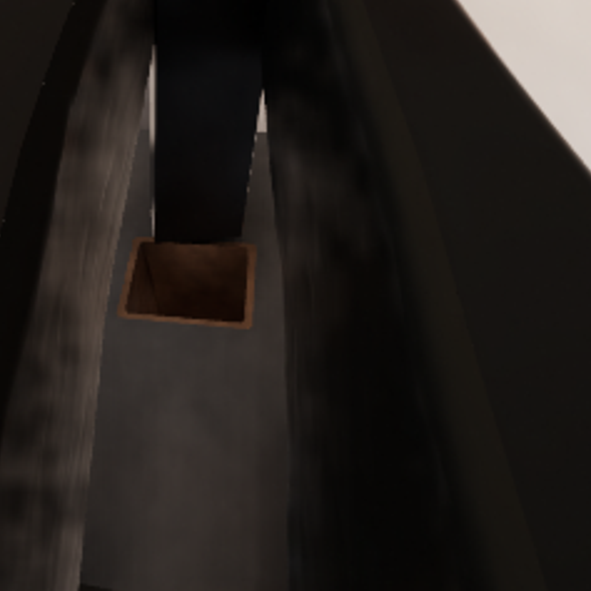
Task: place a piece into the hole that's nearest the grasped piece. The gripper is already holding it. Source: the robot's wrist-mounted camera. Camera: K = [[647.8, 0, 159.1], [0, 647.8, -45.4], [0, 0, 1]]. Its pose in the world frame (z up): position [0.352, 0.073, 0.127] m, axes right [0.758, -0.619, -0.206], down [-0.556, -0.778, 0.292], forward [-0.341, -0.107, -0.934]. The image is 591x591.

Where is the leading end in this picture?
(194, 217)
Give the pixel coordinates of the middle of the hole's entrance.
(188, 279)
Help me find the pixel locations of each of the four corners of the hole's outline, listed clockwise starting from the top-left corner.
(139, 240), (249, 247), (244, 323), (124, 312)
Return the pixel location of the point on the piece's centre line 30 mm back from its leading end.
(205, 63)
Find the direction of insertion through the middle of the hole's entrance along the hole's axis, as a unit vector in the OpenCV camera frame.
[0.15, 0.85, 0.51]
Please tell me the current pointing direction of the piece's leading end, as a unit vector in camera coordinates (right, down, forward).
[-0.01, 0.81, 0.58]
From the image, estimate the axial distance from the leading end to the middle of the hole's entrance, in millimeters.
1.7 mm
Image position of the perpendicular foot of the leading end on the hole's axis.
(186, 271)
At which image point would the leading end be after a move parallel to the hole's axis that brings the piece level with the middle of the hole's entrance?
(196, 225)
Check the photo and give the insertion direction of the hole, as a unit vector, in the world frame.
[-0.53, -0.81, -0.26]
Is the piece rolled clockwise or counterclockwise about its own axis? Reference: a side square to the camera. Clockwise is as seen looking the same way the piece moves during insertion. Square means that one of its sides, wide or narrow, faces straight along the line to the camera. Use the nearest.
counterclockwise
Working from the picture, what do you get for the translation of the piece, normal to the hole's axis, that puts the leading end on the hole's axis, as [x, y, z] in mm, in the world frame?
[-1.1, -1.7, 7.8]
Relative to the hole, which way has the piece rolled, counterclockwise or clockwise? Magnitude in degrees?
counterclockwise, 15°
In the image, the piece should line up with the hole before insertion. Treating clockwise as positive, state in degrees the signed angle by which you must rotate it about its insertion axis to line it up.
+15°
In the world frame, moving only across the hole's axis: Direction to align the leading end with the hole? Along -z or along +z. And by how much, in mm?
+z, 7.8 mm
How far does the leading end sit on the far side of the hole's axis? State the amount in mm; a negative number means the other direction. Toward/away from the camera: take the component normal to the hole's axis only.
+7.6
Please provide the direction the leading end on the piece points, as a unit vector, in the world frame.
[-0.66, -0.69, -0.30]
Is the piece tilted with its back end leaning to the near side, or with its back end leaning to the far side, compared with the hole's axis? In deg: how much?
near side, 6°
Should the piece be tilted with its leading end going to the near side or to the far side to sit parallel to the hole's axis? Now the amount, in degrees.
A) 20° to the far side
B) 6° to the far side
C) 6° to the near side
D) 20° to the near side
C
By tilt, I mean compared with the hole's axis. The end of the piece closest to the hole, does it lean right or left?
It leans left.
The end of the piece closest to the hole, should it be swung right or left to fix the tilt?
It should be swung right.
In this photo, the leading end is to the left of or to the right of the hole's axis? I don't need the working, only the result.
right
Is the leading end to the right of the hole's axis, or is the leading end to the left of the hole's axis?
right
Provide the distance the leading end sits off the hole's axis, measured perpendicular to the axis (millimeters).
8.0 mm
